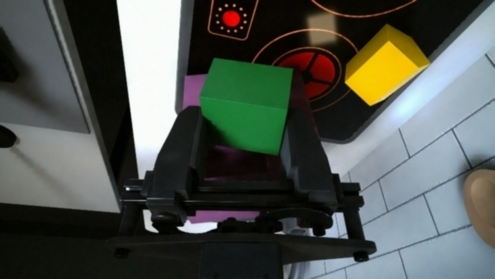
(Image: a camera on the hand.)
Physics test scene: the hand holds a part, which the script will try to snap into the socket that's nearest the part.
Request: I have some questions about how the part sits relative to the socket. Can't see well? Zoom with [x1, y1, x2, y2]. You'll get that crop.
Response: [170, 50, 350, 230]
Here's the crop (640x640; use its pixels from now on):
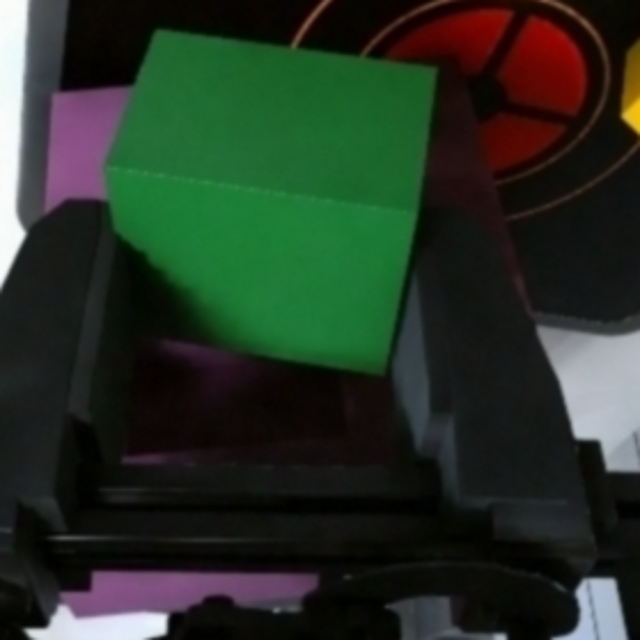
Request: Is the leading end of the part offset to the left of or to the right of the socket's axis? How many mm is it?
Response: 9.5 mm right
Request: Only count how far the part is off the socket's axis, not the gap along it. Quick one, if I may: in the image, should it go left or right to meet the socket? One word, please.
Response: left
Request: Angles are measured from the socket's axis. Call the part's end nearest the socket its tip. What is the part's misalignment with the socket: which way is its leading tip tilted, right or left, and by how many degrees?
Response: Left, 3.8 degrees
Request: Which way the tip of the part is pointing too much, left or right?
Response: It points too much to the left.
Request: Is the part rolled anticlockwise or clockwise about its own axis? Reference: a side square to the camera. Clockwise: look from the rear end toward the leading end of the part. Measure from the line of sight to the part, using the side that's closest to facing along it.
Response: clockwise
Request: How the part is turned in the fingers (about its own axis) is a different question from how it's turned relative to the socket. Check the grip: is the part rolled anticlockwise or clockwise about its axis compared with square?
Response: clockwise
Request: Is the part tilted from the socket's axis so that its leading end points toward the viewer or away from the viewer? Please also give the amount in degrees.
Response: 0.7° away
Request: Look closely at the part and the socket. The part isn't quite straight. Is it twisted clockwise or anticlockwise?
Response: clockwise
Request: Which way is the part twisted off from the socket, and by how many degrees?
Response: Clockwise, 15.3°
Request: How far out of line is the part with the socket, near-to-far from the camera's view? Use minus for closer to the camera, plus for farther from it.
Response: -1.5 mm
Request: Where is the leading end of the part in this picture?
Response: (272, 286)
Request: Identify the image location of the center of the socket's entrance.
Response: (226, 370)
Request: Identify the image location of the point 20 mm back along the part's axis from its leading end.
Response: (275, 201)
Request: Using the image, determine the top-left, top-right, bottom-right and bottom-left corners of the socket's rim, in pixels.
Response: (107, 312), (335, 289), (357, 433), (104, 458)
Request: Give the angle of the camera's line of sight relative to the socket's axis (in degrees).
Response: 32.3
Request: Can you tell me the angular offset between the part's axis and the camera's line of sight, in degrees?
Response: 36.4
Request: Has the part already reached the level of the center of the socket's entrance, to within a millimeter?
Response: no
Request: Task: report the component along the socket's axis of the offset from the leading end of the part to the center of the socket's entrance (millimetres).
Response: 24.9
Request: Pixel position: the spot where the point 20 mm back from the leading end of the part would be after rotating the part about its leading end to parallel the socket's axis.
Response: (265, 201)
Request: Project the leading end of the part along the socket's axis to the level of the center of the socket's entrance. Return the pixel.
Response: (280, 370)
